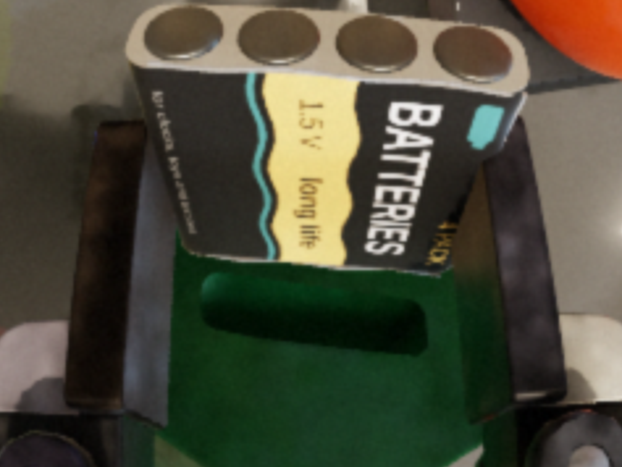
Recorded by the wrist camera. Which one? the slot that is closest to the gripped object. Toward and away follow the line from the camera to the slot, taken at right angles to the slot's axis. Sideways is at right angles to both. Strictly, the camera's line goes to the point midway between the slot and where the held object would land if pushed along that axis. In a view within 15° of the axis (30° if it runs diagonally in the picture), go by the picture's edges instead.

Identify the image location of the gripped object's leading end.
(318, 239)

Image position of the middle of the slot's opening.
(318, 315)

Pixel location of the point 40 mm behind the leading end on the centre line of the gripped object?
(326, 56)

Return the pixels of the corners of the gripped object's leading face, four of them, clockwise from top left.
(190, 200), (452, 220), (455, 279), (177, 257)

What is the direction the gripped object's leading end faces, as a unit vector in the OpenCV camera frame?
[-0.04, 0.52, 0.85]

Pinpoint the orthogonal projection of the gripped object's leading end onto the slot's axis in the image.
(359, 245)

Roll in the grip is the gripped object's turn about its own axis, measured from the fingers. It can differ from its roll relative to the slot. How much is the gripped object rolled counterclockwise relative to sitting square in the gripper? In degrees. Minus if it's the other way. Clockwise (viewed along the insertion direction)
-5.4

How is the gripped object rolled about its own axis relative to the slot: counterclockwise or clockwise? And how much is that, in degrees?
Clockwise, 3.7°

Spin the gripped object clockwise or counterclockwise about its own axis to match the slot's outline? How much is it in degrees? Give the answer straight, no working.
Counterclockwise, 3.7°

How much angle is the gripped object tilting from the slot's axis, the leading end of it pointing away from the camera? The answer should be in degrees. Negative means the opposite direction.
9.9

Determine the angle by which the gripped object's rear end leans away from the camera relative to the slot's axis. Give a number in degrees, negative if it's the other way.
-9.9

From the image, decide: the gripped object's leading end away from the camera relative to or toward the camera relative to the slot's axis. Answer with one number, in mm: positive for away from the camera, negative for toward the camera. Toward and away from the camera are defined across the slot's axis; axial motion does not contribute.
-3

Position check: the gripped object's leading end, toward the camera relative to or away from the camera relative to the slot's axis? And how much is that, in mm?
Toward, 3 mm
